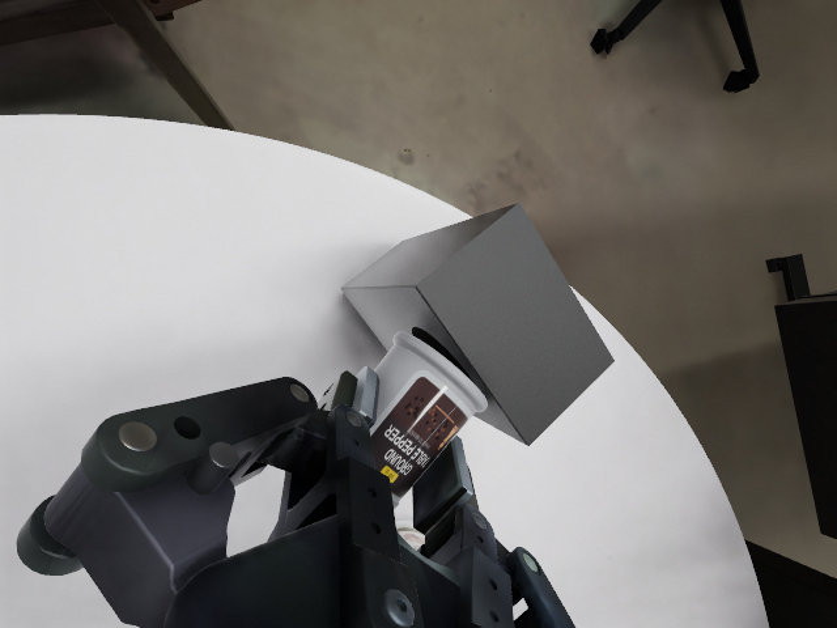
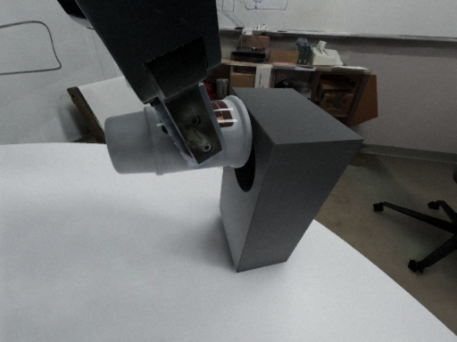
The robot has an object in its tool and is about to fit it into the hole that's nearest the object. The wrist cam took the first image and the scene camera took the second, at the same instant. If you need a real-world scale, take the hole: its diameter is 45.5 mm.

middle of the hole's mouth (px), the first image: (446, 368)
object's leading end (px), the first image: (442, 367)
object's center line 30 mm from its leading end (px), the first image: (392, 428)
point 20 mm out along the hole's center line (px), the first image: (411, 399)
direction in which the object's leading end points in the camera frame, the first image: [0.64, -0.74, 0.21]
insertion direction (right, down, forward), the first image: [0.75, -0.61, 0.24]
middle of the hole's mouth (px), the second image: (242, 158)
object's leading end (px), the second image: (235, 132)
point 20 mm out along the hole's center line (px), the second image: (212, 160)
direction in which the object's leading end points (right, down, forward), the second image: [0.91, -0.19, 0.37]
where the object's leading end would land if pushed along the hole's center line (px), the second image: (242, 132)
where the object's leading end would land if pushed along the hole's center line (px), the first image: (451, 359)
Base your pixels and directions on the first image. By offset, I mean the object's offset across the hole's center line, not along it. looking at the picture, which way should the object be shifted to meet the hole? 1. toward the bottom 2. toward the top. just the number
1
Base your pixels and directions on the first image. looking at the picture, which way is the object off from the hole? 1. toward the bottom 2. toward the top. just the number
2
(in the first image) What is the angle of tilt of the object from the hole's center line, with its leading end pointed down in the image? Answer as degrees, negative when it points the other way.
-9
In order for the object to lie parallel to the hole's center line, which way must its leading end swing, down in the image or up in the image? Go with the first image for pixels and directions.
down
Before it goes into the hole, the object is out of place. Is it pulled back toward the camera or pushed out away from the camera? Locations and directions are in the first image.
Pulled back
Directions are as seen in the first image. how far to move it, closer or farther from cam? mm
farther, 17 mm
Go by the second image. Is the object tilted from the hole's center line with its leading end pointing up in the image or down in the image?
up
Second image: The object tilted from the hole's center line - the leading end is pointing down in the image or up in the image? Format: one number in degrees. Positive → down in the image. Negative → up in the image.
-5
